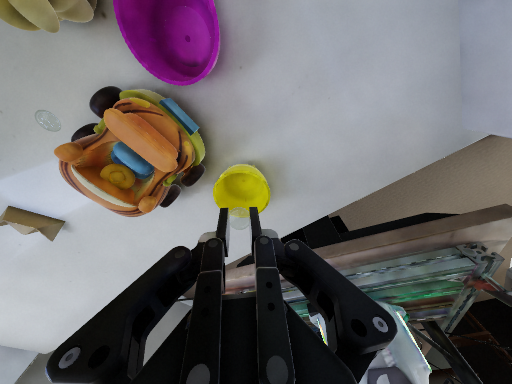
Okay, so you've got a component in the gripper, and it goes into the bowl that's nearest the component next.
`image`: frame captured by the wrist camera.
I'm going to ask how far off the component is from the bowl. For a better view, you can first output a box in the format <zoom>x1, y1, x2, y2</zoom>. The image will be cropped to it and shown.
<zoom>180, 140, 290, 250</zoom>
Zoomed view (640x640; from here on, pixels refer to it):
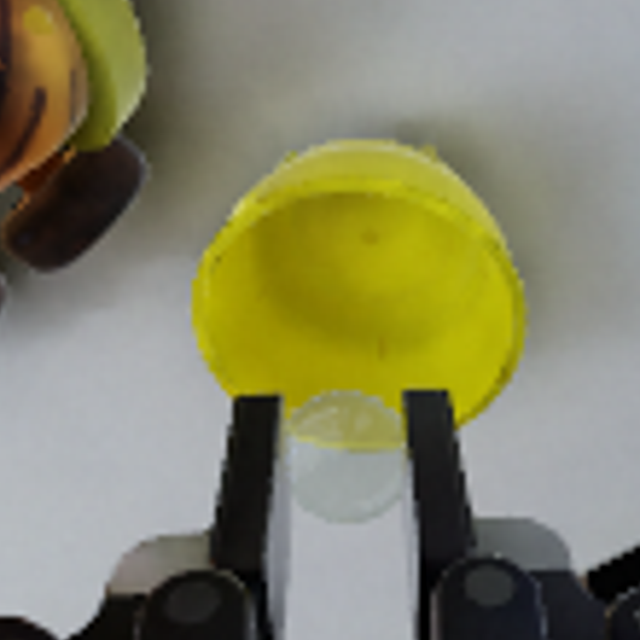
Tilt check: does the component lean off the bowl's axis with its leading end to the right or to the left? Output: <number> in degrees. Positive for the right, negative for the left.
-1.7
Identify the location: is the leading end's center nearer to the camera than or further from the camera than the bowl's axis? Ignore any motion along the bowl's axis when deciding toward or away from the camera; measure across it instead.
Further
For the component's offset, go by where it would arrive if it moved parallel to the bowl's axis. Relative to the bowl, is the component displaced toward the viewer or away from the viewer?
Away from the viewer
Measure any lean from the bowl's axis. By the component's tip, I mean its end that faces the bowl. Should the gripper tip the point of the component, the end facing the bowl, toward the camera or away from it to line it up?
Toward the camera
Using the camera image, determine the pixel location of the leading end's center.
(346, 452)
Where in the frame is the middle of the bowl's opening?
(359, 330)
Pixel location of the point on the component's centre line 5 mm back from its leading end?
(346, 463)
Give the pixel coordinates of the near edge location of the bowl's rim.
(376, 194)
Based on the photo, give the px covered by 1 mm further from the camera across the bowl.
4.6
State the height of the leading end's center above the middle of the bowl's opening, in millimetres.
23.0
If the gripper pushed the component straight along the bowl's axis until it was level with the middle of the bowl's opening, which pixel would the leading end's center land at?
(357, 364)
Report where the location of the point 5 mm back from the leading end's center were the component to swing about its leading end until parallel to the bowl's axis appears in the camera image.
(344, 475)
